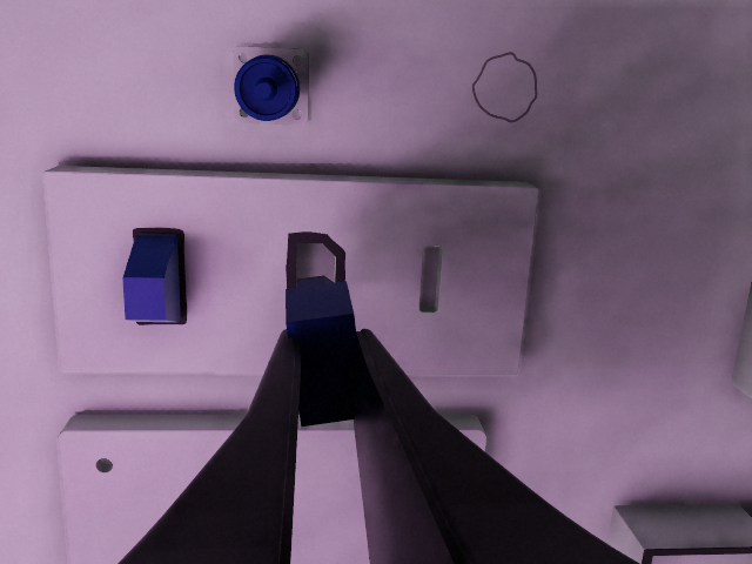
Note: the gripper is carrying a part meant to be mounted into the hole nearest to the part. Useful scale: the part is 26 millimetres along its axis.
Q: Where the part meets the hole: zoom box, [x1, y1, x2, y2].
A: [230, 180, 430, 380]
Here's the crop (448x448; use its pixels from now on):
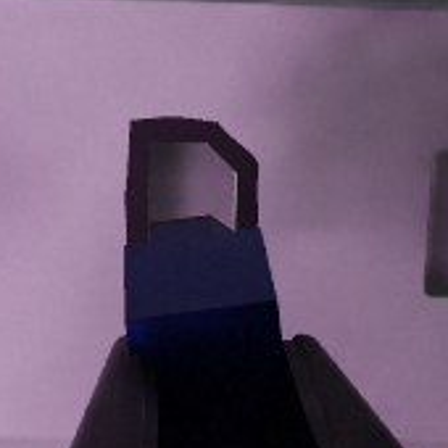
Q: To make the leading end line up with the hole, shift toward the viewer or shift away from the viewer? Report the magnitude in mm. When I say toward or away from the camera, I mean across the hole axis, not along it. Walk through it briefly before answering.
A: Leading end at (201, 298), hole at (192, 223)
Gap along the axis ≈ 24.7 mm
Pushed straight in, it lands at (196, 224)
Its miss has a component of 0.9 px away from the viewer
Scale that way ≈ 8.79 px/mm
Offset = 0.9 / 8.79 = 0.1 mm
=> toward, 0.1 mm
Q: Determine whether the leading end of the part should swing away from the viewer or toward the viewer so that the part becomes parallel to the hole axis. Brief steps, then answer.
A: If it were straight, the part would be seen about 19° from end-on
It's seen about 23° from end-on
Its tail end leans 23 - 19 = 4° away from the viewer, so its leading end points toward the viewer
=> away
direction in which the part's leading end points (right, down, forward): [-0.12, -0.35, 0.93]
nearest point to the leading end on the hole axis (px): (195, 297)
